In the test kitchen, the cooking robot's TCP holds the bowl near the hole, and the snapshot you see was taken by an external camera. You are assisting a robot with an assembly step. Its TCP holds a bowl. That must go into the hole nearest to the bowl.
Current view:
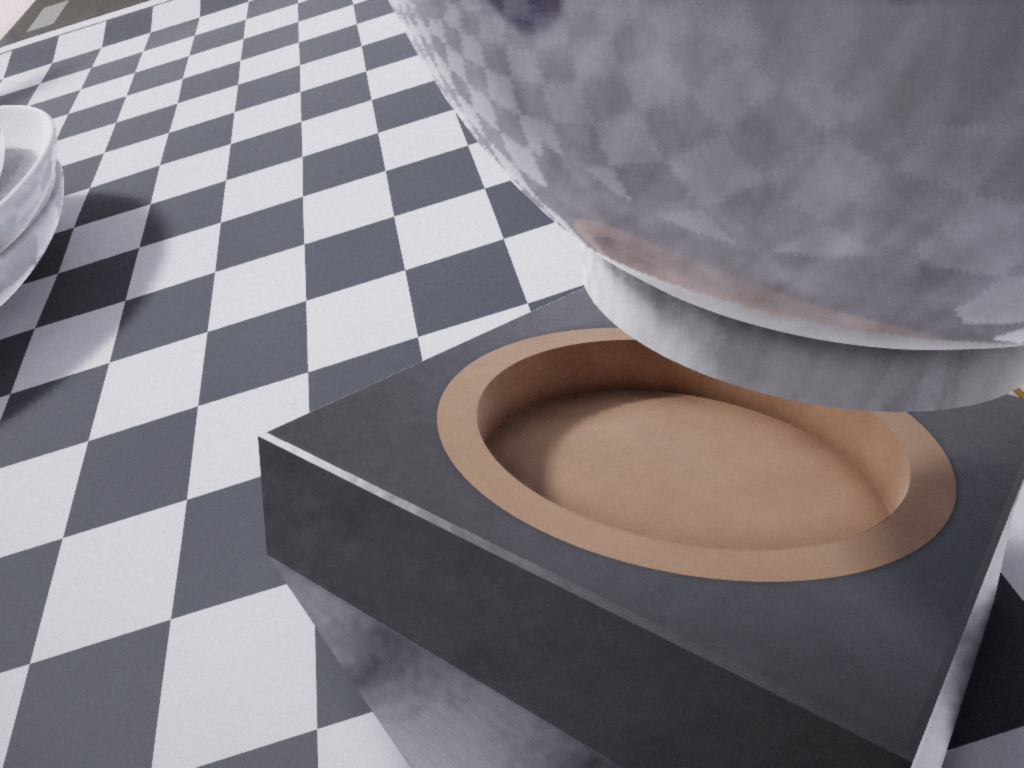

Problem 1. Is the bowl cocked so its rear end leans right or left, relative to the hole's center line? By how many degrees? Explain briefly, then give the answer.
Leading end at (800, 289)
20 mm back along its center line: (845, 117)
If it were straight, that would be at (838, 112)
The difference has a component of 6.6 px right
At about 9.92 px/mm, that's 6.6 / 9.92 = 0.7 mm
Its rear end leans asin(0.7 / 20) = 2° that way, so its leading end points left
Answer: Right, 2°
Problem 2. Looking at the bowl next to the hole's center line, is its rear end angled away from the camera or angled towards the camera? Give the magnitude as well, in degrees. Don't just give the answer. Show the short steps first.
Leading end at (800, 289)
20 mm back along its center line: (845, 117)
If it were straight, that would be at (838, 112)
The difference has a component of 3.1 px towards the camera
At about 1.34 px/mm, that's 3.1 / 1.34 = 2.3 mm
Its rear end leans asin(2.3 / 20) = 7° that way, so its leading end points away from the camera
Answer: Towards, 7°
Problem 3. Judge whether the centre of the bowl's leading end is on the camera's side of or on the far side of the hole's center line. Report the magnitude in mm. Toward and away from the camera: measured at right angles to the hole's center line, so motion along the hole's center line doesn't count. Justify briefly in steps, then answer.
Leading end at (800, 289), hole at (686, 422)
Gap along the axis ≈ 32.4 mm
Pushed straight in, it lands at (751, 520)
Its miss has a component of 82.3 px towards the camera
Scale that way ≈ 3.36 px/mm
Offset = 82.3 / 3.36 = 24.5 mm
Answer: Camera's side, 24.5 mm
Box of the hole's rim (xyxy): [478, 339, 910, 549]
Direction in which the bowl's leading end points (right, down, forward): [-0.06, 0.84, 0.54]
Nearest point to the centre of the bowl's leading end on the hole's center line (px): (719, 224)
